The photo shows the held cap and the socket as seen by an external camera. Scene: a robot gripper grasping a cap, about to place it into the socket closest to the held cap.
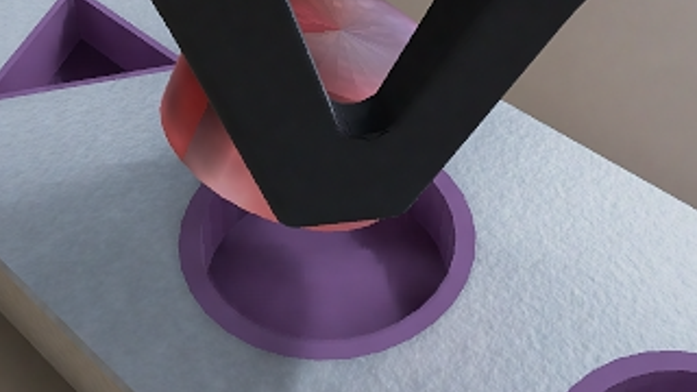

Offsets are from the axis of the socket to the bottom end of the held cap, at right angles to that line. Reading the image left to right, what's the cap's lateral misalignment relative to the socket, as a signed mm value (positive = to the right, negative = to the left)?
-5.7 mm

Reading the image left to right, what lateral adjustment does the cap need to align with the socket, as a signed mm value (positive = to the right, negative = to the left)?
+5.7 mm

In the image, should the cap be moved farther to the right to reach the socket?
Yes

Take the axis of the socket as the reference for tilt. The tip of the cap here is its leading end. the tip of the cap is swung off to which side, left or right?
left

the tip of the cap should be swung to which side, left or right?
right

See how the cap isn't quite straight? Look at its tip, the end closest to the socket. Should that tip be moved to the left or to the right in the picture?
Right

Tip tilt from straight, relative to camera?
8.8° toward the camera.

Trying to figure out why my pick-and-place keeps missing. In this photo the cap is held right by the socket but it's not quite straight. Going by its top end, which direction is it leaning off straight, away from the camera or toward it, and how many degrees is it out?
Away from the camera, 8.8°

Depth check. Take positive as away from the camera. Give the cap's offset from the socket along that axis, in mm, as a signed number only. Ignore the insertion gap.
+4.5

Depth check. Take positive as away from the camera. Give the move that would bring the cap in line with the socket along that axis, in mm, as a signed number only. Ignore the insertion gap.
-4.5
